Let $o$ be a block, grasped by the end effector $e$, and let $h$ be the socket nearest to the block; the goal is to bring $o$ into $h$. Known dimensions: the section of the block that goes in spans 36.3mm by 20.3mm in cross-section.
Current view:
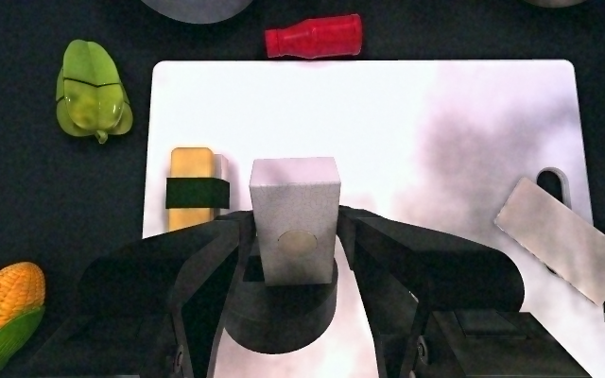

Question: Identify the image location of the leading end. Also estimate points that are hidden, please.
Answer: (298, 269)
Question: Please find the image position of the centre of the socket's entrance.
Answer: (277, 267)
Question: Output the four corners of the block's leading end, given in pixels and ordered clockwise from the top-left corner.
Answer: (267, 257), (327, 254), (331, 284), (265, 287)
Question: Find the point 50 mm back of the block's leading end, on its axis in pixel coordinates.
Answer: (295, 204)
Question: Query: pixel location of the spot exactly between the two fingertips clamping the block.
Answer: (295, 214)
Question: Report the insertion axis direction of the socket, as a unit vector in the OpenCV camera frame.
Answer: [0.01, 0.90, 0.45]
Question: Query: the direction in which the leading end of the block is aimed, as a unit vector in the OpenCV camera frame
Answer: [0.01, 0.79, 0.61]
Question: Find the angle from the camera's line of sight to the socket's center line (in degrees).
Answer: 47 degrees
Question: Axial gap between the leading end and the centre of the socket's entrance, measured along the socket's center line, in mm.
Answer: 2.9 mm
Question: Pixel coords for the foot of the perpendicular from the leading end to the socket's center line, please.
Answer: (276, 263)
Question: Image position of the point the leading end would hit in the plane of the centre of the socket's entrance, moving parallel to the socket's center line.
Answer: (298, 273)
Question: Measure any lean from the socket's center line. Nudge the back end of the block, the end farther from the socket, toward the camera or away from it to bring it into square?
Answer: Away from it
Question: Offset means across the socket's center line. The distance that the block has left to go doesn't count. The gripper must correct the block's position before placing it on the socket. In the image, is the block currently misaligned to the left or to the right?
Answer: To the right
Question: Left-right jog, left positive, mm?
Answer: 12.3 mm
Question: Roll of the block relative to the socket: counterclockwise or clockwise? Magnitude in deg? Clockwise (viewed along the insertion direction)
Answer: Counterclockwise, 2 degrees
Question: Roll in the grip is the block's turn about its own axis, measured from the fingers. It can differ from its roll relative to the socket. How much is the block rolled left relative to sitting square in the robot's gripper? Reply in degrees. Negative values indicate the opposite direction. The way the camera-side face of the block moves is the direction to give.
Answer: -2
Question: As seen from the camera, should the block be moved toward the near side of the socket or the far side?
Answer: far
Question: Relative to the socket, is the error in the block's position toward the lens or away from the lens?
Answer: Toward the lens
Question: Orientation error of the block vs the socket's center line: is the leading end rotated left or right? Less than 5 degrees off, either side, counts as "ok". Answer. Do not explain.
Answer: ok
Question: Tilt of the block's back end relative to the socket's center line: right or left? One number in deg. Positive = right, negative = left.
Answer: -1
